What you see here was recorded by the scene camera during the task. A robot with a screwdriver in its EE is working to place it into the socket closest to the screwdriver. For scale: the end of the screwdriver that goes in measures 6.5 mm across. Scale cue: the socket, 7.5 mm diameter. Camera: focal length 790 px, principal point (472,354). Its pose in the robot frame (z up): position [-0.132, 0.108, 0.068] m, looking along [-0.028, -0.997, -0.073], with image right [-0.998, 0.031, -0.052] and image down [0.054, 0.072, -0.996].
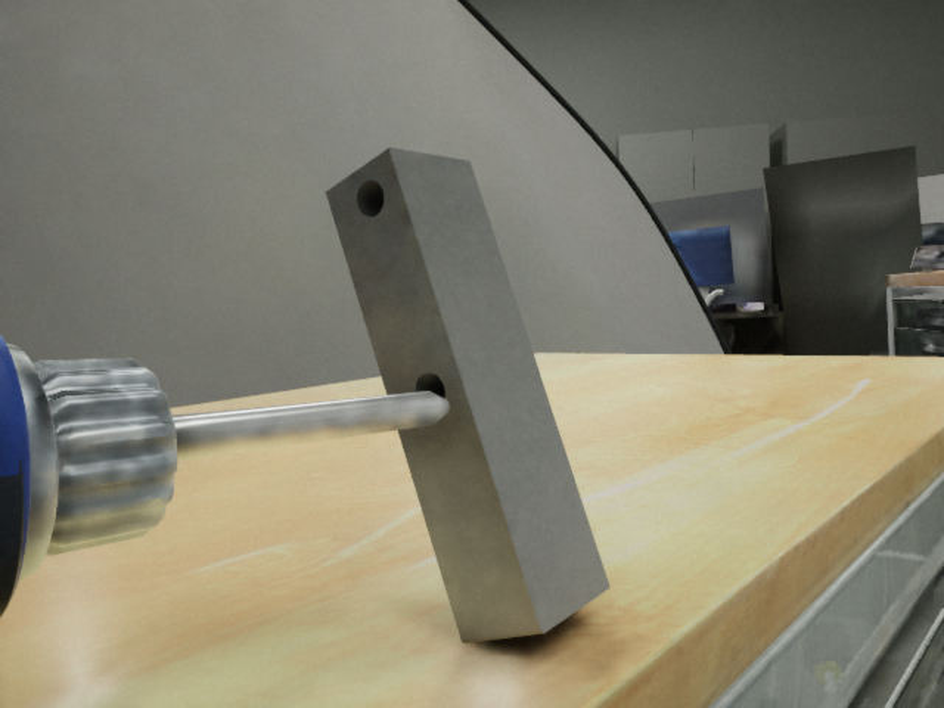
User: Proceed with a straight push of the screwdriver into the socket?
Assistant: No. Swing the screwdriver's back end 4 degrees toward the bottom of the picture and 5 degrees nearer to the camera, pivoting on its leading end. Move the screwdriver 3 mm toward the top of the picture and 5 mm further from the camera. Then guide it straight in.
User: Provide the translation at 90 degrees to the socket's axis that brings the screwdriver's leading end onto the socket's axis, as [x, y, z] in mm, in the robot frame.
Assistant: [4.7, -3.8, 2.2]
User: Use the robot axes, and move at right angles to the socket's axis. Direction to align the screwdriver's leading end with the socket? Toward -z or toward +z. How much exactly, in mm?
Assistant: +z, 2 mm
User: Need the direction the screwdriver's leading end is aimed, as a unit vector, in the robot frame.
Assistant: [-0.70, -0.71, -0.06]
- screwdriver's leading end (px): (443,406)
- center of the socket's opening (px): (430,391)
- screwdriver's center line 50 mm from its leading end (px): (192,435)
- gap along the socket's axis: 3 mm
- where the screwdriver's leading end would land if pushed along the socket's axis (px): (454,404)
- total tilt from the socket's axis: 7 degrees
